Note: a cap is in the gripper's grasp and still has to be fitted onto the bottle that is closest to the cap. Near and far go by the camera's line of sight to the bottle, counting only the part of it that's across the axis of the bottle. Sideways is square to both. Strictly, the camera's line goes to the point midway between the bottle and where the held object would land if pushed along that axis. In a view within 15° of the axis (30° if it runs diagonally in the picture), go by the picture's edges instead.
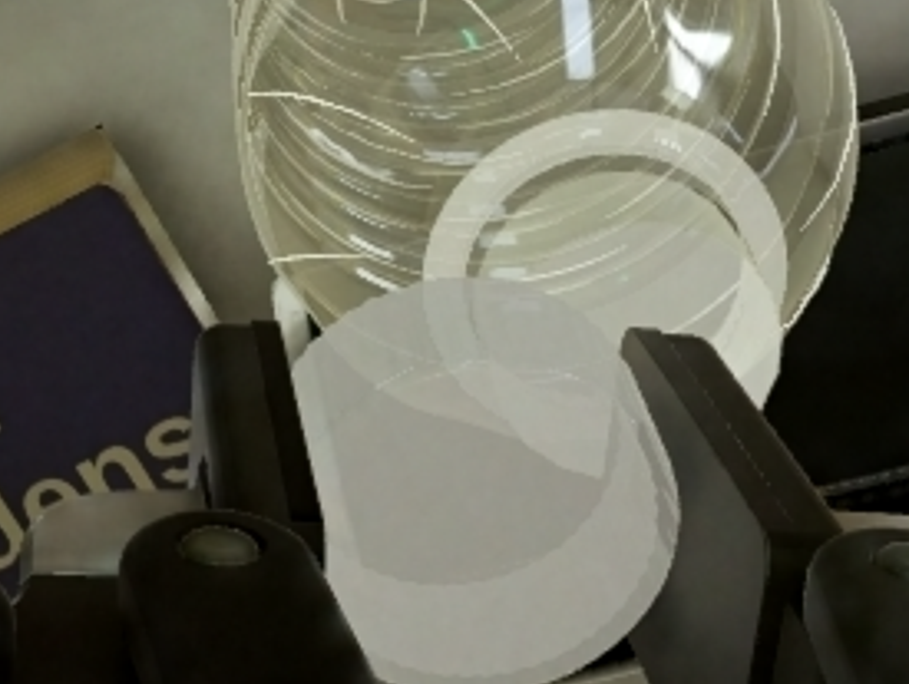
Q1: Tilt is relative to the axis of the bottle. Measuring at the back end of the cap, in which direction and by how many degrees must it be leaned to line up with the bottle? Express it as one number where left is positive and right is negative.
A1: +2°
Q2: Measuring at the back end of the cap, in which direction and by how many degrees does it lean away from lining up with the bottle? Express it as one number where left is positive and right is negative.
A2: -2°
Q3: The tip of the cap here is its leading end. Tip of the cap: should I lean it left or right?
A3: Right.
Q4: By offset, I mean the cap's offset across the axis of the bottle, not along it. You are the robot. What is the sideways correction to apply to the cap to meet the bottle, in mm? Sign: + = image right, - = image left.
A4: +15.8 mm
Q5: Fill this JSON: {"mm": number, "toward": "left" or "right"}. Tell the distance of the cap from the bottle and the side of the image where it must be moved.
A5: {"mm": 15.8, "toward": "right"}
